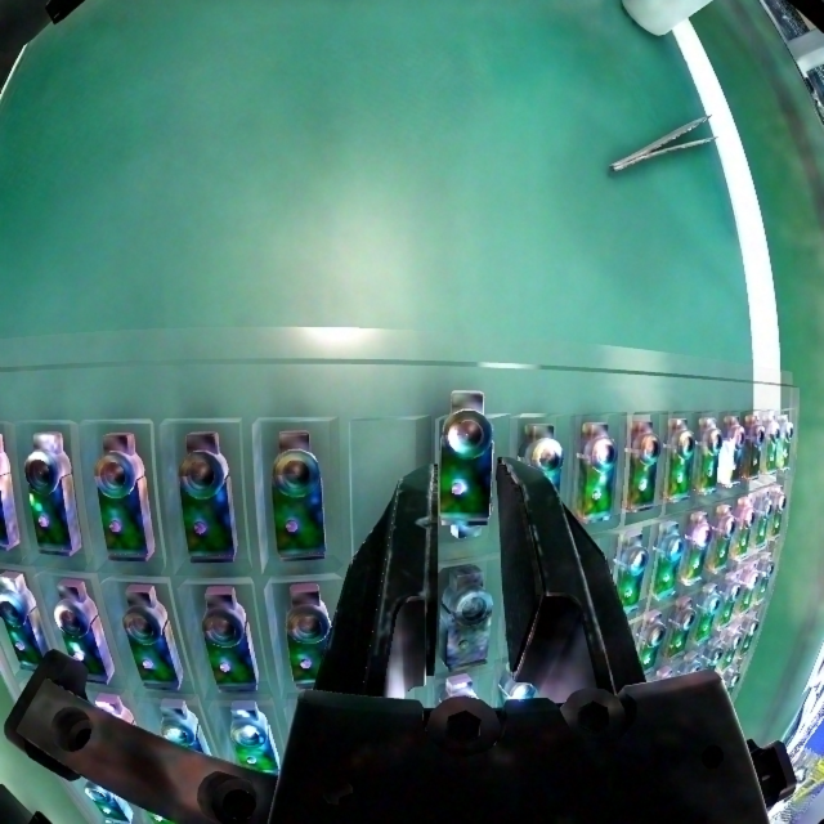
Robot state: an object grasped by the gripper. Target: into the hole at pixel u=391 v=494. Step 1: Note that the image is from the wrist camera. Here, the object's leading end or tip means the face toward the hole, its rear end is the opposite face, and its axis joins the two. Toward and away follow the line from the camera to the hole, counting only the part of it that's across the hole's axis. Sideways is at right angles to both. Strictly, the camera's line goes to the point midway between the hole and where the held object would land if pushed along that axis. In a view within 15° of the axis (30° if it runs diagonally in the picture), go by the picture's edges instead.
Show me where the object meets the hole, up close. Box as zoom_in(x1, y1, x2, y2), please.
zoom_in(230, 180, 640, 590)
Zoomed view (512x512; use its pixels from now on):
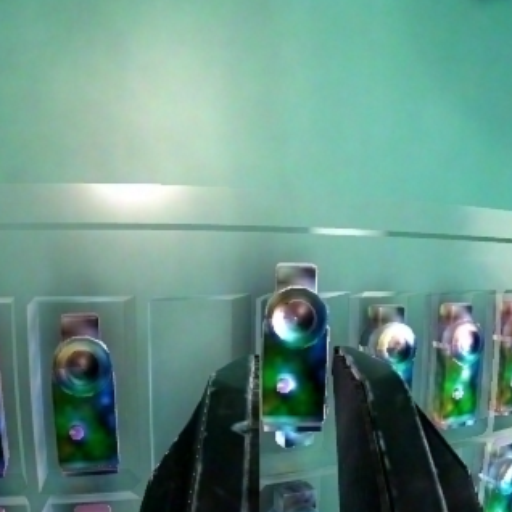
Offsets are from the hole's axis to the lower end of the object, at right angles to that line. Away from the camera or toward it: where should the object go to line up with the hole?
Toward it
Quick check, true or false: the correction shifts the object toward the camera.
True
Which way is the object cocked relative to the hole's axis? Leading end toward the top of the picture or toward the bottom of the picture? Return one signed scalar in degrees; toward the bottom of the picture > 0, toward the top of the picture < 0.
-14
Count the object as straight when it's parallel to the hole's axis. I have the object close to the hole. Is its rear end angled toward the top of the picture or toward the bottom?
Bottom
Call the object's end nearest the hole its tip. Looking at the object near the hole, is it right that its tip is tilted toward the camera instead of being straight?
No
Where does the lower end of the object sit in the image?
(293, 342)
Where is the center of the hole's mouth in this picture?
(200, 392)
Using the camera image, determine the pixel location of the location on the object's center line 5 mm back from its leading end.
(295, 348)
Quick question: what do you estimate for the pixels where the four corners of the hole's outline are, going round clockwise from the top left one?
(147, 294), (250, 293), (249, 477), (152, 487)
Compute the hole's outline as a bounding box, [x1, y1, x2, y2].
[147, 293, 250, 487]
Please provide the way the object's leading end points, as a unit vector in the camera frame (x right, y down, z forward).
[0.07, -0.12, 0.99]
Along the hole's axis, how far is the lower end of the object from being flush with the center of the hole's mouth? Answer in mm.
4.7 mm
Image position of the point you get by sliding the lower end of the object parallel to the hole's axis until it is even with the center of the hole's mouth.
(284, 339)
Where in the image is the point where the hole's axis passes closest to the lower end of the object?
(206, 398)
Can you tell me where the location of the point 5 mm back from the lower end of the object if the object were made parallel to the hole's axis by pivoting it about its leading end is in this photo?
(303, 346)
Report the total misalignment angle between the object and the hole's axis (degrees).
21
